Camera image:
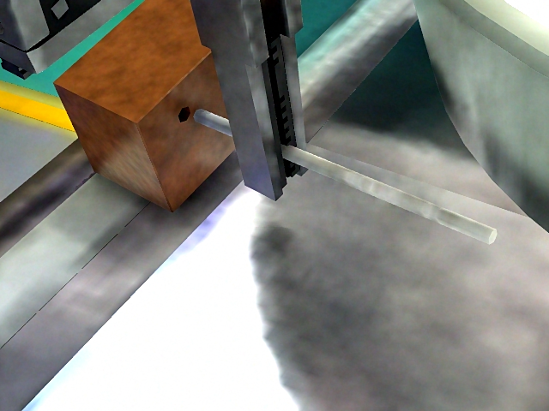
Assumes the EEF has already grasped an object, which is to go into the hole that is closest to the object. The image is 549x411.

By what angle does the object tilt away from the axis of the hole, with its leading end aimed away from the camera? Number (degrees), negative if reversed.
2.5

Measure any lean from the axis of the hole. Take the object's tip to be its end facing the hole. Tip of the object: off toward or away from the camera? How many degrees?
Away, 2.5°

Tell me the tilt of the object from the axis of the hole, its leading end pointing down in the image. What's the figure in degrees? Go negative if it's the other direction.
1.8

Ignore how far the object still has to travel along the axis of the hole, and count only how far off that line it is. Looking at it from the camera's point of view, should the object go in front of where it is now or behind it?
front
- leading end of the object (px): (198, 115)
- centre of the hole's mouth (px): (184, 114)
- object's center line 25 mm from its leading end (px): (257, 139)
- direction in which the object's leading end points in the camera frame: [-0.76, -0.34, 0.56]
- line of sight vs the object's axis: 50.8°

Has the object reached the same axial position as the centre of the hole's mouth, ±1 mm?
yes
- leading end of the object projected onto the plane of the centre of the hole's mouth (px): (197, 114)
